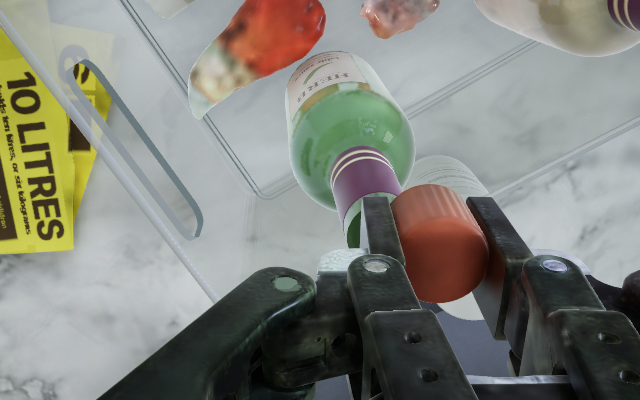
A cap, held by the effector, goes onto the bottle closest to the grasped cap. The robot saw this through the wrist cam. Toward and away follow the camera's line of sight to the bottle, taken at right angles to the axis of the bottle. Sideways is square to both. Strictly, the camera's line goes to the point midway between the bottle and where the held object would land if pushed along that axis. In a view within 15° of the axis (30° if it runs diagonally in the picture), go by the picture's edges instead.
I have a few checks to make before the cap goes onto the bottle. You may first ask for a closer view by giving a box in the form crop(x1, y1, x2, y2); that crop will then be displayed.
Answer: crop(290, 90, 570, 370)
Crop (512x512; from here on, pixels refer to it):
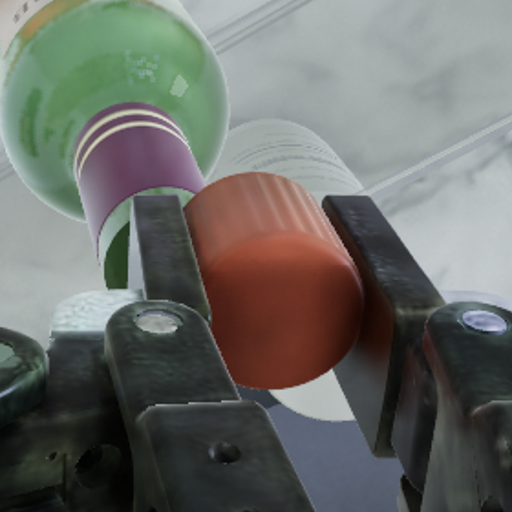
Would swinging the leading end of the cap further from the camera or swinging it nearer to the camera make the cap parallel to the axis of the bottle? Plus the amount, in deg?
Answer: Nearer, 1.7°
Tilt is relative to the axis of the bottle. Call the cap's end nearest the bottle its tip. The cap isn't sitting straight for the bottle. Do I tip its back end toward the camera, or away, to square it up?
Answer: Away
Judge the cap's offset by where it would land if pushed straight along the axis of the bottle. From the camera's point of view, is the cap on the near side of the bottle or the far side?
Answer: The near side.
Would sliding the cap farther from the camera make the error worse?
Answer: No
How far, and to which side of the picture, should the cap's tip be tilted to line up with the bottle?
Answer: 2.6° to the left
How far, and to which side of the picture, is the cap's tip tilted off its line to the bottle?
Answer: 2.6° to the right
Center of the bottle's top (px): [168, 266]
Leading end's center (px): [248, 246]
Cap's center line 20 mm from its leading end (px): [274, 310]
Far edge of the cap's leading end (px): [275, 311]
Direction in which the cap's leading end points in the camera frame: [-0.01, -0.39, 0.92]
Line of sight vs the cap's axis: 26.9°
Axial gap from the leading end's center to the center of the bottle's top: 8.2 mm
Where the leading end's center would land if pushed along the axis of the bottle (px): [237, 223]
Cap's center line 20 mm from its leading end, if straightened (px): [282, 311]
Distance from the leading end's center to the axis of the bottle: 12.6 mm
